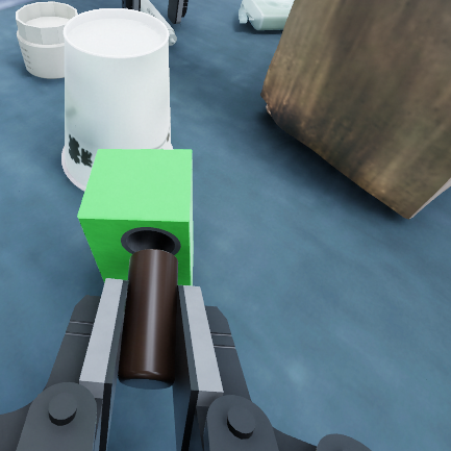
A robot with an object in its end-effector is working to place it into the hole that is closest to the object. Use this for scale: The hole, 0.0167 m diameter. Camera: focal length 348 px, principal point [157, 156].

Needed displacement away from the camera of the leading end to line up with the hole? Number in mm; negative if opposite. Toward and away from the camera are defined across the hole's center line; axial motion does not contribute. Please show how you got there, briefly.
Leading end at [153, 260], hole at [150, 244]
Gap along the axis ≈ 6.9 mm
Pushed straight in, it lands at [156, 241]
Its miss has a component of 2.9 px nearer to the camera
Scale that way ≈ 1.55 px/mm
Offset = 2.9 / 1.55 = 1.9 mm
Answer: 1.9
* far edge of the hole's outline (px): [149, 256]
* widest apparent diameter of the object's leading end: 48 px
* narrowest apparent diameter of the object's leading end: 23 px
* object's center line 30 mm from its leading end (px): [146, 365]
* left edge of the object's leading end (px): [129, 258]
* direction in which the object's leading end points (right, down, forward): [0.06, -0.72, 0.69]
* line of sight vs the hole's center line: 59 degrees
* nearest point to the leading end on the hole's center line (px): [148, 262]
